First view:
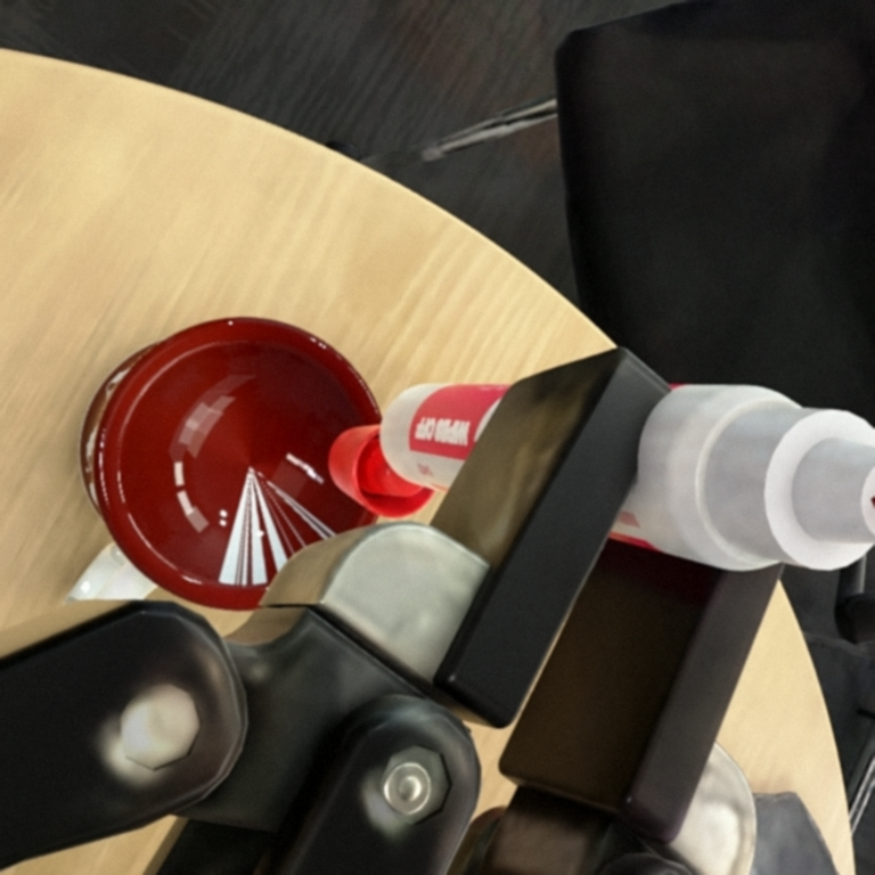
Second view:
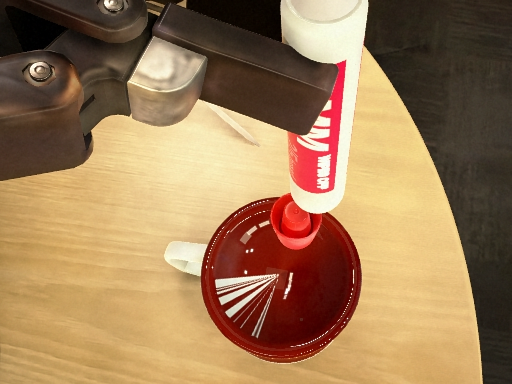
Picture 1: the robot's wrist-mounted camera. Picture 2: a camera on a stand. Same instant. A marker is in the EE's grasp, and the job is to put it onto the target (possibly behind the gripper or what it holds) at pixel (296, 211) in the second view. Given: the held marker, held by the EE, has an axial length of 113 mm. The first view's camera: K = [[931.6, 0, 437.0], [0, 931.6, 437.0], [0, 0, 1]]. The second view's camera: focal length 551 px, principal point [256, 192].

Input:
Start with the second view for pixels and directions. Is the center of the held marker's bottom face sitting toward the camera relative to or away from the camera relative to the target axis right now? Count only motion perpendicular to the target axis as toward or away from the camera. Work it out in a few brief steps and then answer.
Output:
The second view: leading end at [317, 189], target at [296, 211]
The first view: leading end at [426, 434], target at [407, 473]
Let g be the gap along the axis, d the offset away from the second view's camera, and s the offset to the right in the second view
s ≈ 6.6 mm
In the second view it looks 7.7 mm out along the axis: 0.3 g + 0.95 d - 0.05 s = 7.7
In the first view it looks 1.9 mm out along the axis: 0.38 g - 0.9 d + 0.23 s = 1.9
Solving: g = 12.0 mm, d = 4.7 mm
=> away
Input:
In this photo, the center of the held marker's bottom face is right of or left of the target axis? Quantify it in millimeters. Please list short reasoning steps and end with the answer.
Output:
Leading end at [317, 189], target at [296, 211]
Gap along the axis ≈ 12.1 mm
Pushed straight on, it lands at [315, 200]
Its miss has a component of 18.5 px right
Scale that way ≈ 2.79 px/mm
Offset = 18.5 / 2.79 = 6.6 mm
=> right, 6.6 mm
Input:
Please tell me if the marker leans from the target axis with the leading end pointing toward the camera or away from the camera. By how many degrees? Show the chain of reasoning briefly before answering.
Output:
If it were straight, the marker would be seen about 20° from end-on
It's seen about 23° from end-on
Its rear end leans 23 - 20 = 3° away from the camera, so its leading end points toward the camera
=> toward, 3°
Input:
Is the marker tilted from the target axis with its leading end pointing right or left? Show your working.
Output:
Leading end at [317, 189]
50 mm back along its center line: [320, 111]
If it were straight, that would be at [326, 123]
The difference has a component of 7.5 px left
At about 3.93 px/mm, that's 7.5 / 3.93 = 1.9 mm
Its rear end leans asin(1.9 / 50) = 2° that way, so its leading end points right
=> right
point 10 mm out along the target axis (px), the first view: [428, 477]
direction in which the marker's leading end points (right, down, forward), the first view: [-0.33, -0.05, 0.94]
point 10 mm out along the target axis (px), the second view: [296, 202]
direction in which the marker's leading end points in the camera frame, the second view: [0.09, 0.39, 0.92]
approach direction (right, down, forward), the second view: [0.06, 0.33, 0.94]
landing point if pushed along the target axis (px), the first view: [402, 431]
